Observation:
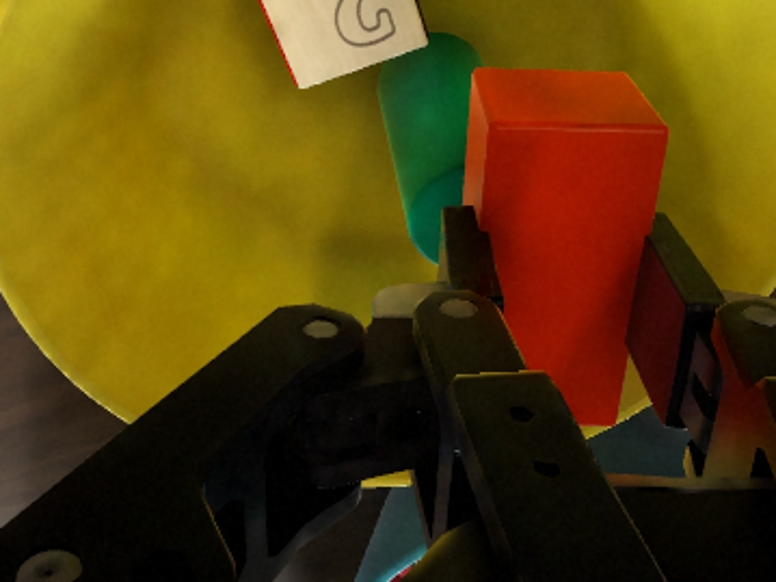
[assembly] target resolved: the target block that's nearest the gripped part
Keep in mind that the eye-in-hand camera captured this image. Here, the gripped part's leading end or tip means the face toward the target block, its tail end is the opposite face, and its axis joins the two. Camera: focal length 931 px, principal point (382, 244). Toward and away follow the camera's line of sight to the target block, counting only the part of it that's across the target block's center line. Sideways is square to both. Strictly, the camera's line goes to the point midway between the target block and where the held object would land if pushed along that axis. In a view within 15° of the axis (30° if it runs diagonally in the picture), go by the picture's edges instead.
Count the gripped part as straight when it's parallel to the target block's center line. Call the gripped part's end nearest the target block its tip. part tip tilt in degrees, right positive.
2

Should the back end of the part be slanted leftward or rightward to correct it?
It should be slanted rightward.

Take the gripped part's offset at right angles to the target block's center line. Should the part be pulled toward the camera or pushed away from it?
pushed

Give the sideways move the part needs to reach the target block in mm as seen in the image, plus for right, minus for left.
-11 mm

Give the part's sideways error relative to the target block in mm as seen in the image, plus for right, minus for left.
+11 mm

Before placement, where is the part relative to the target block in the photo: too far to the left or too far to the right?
It's too far to the right.

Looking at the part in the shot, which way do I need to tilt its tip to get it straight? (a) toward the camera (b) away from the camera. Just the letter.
a

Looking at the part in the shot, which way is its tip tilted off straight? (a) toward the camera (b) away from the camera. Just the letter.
b
